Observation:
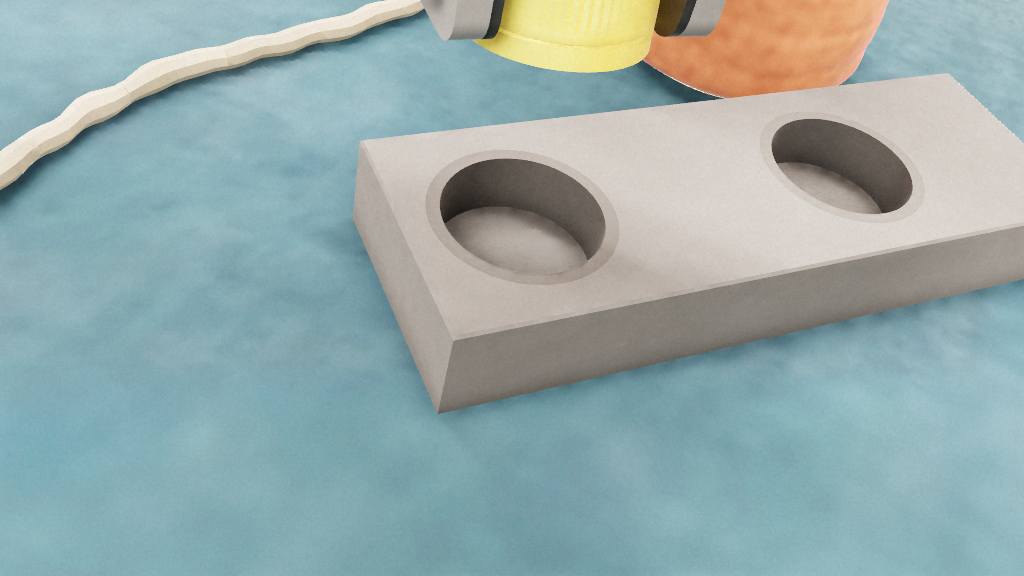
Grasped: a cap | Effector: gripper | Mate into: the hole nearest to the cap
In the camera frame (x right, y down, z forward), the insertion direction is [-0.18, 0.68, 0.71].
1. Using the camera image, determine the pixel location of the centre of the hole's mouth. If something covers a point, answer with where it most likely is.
(523, 213)
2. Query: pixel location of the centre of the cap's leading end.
(554, 30)
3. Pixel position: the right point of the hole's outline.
(605, 233)
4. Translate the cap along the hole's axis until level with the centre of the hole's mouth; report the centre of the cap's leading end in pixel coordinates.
(510, 213)
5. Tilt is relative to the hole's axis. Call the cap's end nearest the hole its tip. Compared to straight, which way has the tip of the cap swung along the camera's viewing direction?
Toward the camera
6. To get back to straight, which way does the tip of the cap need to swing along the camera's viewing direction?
Away from the camera
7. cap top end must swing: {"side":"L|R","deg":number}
{"side":"R","deg":3.9}
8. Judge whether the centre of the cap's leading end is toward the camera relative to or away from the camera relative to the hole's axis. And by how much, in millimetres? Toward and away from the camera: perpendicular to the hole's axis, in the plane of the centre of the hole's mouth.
toward, 0.8 mm
